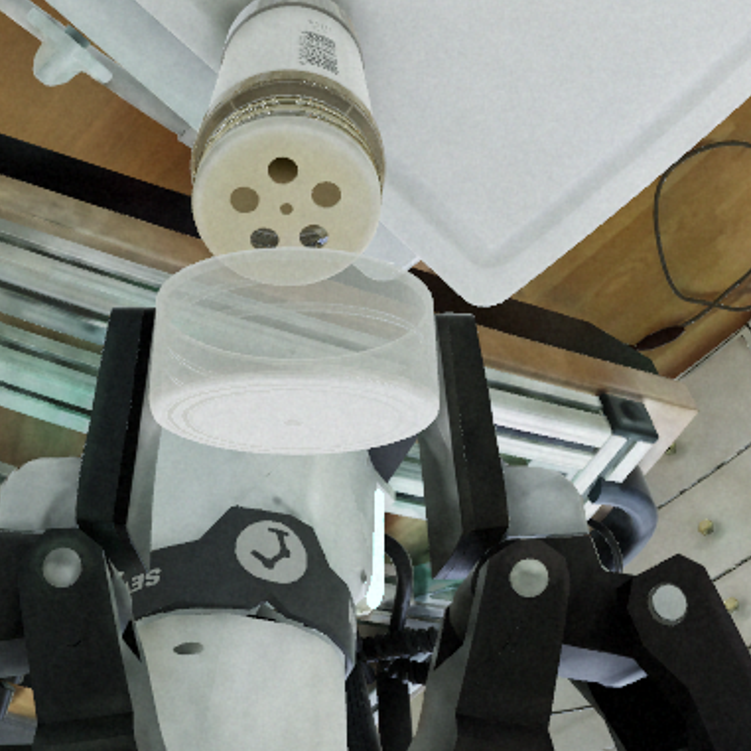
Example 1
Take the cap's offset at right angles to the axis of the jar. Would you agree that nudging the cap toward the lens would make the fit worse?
Yes
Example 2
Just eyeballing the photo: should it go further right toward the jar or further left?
It should go further left.
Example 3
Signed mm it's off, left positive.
-2 mm
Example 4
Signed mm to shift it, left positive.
2 mm
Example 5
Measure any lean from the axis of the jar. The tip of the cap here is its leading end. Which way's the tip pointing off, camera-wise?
Toward the camera.
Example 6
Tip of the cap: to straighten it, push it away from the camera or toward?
Away
